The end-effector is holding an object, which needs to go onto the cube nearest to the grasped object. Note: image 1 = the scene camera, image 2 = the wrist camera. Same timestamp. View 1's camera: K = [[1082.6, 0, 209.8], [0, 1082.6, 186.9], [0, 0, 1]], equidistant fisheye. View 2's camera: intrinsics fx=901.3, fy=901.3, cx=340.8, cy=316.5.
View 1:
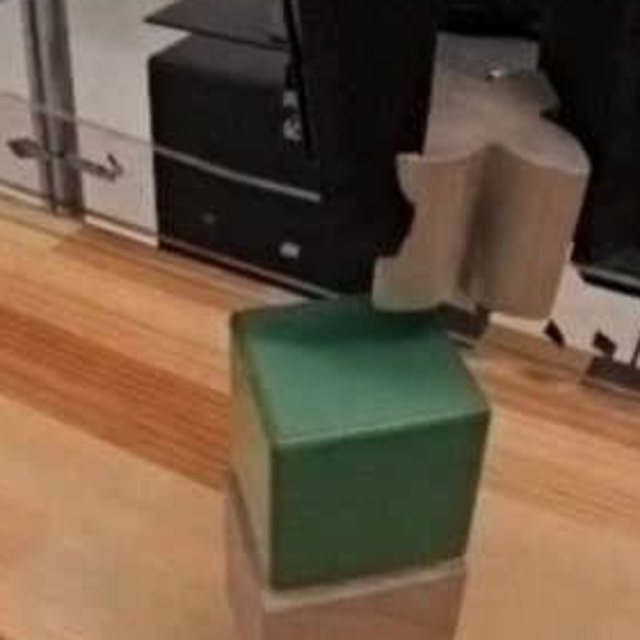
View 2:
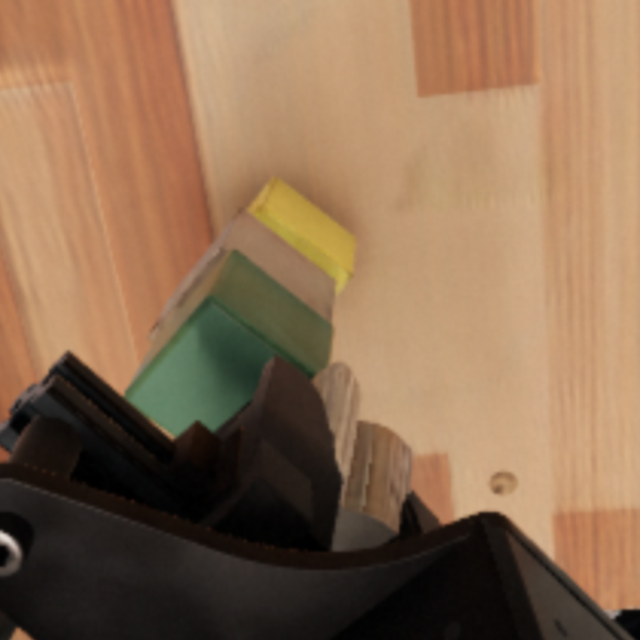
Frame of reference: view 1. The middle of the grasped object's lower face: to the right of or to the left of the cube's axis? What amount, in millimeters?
Right, 12.9 mm
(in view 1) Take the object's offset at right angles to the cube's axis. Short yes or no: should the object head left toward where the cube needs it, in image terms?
Yes
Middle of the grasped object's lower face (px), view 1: x=459, y=259
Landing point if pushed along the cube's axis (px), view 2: x=327, y=415
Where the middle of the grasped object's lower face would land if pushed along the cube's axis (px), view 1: x=454, y=298
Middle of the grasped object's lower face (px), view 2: x=325, y=432
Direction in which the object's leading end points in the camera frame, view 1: [-0.01, 0.81, 0.59]
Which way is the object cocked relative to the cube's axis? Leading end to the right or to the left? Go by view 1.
Left
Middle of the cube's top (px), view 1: x=355, y=356
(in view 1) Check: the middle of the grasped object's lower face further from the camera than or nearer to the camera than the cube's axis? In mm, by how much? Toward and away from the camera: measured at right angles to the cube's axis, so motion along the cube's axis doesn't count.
Further, 15.3 mm
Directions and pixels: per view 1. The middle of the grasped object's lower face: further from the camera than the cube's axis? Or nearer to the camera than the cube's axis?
Further
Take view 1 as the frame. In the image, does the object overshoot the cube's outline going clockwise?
Yes.
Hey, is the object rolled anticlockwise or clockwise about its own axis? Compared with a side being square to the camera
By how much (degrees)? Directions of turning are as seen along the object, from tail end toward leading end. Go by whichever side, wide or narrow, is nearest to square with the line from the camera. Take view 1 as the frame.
Anticlockwise, 11.1°
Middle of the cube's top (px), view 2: x=223, y=394
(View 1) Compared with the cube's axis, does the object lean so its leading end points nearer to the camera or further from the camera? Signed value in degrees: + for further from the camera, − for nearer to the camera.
+6.7
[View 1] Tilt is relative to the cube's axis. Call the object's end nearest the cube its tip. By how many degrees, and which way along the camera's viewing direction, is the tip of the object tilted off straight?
6.7° away from the camera
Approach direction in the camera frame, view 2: [0.04, -0.39, 0.92]
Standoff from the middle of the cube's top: 6.6 mm
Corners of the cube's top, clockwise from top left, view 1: x=226, y=307, x=421, y=281, x=497, y=408, x=272, y=445
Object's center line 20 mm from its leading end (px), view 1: x=481, y=138
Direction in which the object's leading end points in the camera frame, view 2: [0.11, -0.49, 0.87]
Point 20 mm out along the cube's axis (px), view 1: x=362, y=225
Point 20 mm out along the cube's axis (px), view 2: x=204, y=449
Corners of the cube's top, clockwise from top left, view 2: x=209, y=293, x=331, y=387, x=237, y=485, x=118, y=400
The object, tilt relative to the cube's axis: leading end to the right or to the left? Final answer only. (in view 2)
Right
